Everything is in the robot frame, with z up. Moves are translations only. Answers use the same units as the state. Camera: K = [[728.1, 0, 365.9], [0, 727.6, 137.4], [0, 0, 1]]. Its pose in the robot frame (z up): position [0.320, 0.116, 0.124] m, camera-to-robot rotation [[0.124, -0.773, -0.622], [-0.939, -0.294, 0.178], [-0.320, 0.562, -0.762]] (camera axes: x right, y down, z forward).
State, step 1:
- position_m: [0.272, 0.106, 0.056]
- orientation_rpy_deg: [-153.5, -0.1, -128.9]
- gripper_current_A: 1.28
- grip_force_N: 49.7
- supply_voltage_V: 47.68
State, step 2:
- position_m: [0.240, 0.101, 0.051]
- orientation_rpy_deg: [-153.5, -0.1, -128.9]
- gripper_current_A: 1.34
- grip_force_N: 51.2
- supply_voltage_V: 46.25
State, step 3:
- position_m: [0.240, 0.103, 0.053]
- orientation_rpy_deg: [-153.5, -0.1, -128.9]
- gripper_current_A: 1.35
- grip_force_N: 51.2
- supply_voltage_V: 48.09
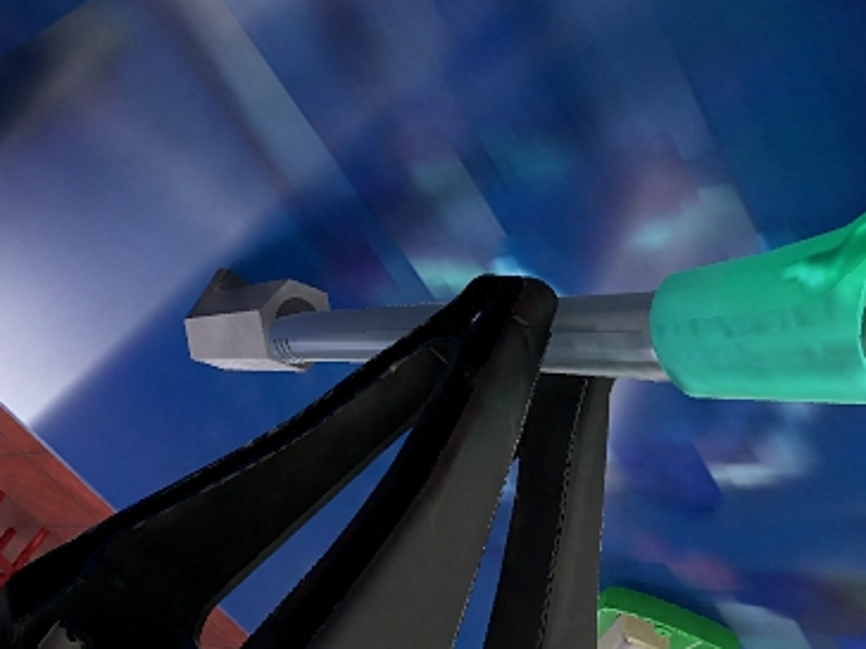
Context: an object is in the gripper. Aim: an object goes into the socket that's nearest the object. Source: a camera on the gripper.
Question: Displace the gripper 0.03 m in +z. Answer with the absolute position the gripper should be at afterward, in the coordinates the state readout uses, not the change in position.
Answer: [0.240, 0.103, 0.083]

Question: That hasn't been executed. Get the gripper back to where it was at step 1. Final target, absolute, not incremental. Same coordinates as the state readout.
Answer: [0.272, 0.106, 0.056]

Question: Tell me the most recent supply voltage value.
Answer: 48.09 V

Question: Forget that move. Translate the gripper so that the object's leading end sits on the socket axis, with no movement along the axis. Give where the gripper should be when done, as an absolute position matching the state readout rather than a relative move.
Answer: [0.241, 0.101, 0.048]
